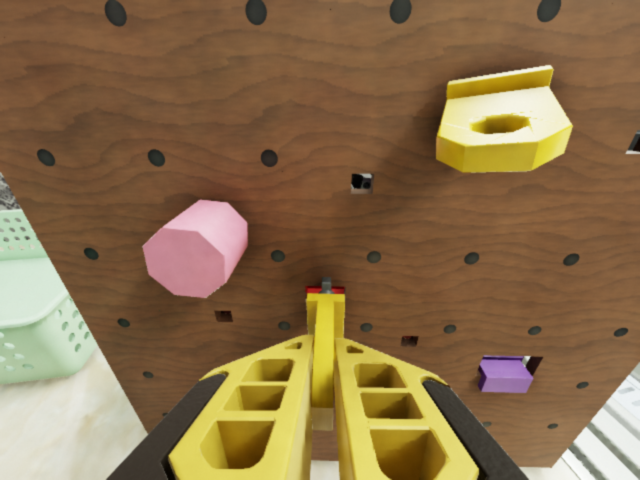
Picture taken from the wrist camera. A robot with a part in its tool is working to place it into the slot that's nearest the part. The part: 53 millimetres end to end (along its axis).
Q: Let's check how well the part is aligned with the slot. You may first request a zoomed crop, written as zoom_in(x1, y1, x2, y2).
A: zoom_in(230, 280, 400, 450)
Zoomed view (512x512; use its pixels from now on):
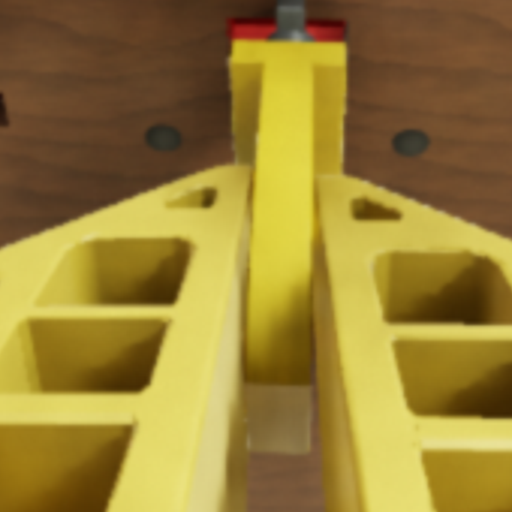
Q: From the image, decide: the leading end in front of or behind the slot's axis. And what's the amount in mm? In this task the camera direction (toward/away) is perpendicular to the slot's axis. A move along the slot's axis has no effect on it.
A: in front, 2.7 mm
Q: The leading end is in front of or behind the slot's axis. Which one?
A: in front
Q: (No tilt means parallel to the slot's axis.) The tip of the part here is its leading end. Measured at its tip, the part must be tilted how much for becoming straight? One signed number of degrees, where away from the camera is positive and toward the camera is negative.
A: +2°
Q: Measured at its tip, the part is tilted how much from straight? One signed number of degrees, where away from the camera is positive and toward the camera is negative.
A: -2°
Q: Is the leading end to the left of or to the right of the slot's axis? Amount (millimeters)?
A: right, 0.5 mm
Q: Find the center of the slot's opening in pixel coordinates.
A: [287, 42]
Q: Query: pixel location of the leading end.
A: [291, 33]
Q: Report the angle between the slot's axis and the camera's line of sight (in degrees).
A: 40°
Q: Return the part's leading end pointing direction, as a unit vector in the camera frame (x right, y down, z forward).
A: [0.04, -0.51, 0.86]
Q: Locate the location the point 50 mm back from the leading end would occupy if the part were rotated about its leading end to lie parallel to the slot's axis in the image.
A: [288, 375]
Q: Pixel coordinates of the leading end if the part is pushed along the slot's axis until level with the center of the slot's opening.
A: [291, 28]
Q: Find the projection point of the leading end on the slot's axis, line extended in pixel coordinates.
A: [287, 47]
